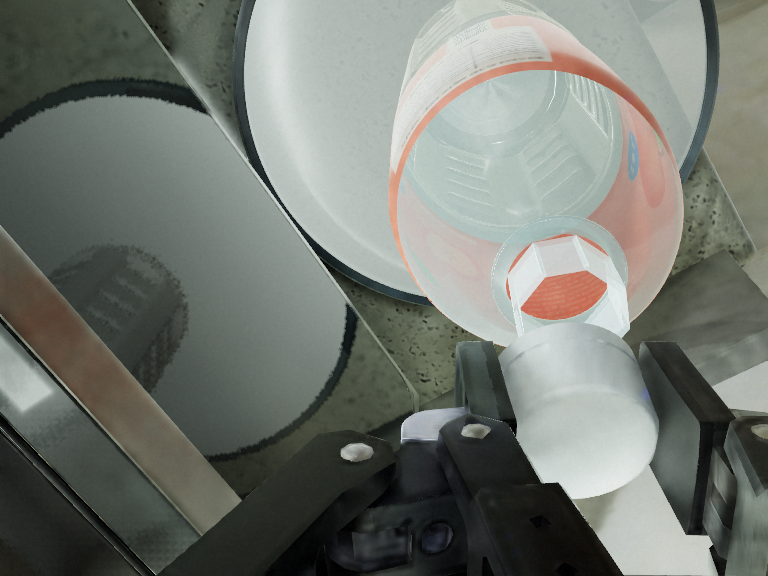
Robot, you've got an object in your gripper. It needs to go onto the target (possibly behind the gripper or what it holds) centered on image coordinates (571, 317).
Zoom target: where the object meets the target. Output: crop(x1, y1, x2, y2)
crop(380, 200, 720, 540)
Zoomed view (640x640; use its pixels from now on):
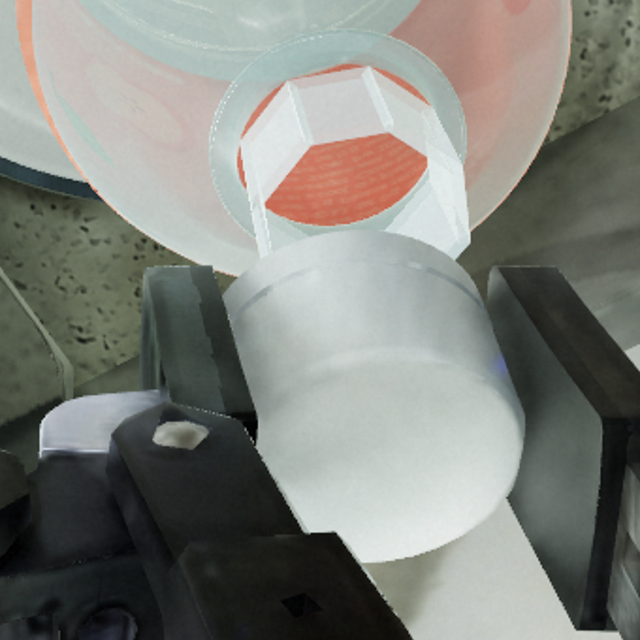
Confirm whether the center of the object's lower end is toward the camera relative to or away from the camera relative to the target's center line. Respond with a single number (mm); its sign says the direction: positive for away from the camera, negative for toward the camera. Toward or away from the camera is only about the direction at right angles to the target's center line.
8.2
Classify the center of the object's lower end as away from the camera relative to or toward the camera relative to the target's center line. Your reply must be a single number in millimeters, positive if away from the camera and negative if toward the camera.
8.2
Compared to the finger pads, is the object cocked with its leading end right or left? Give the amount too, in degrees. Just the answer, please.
Left, 1°
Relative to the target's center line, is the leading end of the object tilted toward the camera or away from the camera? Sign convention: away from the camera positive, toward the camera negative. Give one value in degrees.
-10
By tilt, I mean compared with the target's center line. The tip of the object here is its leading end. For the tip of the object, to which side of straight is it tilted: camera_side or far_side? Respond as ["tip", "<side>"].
["tip", "camera_side"]
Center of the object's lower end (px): (343, 339)
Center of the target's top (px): (360, 222)
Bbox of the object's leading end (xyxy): [205, 228, 484, 439]
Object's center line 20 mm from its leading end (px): (378, 468)
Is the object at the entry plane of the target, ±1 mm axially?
No
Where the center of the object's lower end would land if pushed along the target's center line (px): (331, 293)
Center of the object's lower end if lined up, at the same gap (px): (374, 264)
